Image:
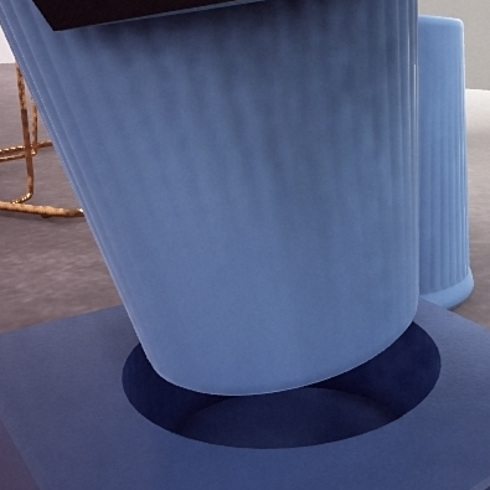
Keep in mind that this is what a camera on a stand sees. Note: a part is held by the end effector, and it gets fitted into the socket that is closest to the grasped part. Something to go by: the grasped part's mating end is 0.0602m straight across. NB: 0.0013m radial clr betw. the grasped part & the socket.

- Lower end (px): (289, 320)
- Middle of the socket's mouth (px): (290, 353)
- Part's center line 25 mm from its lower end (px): (266, 207)
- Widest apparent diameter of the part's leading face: 273 px
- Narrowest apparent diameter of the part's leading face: 119 px
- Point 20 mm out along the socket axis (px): (290, 262)
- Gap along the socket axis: 0.0061 m
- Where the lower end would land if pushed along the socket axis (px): (289, 347)
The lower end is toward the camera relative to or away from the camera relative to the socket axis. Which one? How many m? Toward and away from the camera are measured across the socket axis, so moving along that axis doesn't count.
0.0028 m away
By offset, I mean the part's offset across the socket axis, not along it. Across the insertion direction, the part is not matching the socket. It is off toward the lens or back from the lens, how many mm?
Back from the lens, 2.8 mm.
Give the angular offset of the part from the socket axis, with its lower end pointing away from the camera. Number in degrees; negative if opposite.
0.9
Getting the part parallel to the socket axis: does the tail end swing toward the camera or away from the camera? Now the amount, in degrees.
0.9 degrees away
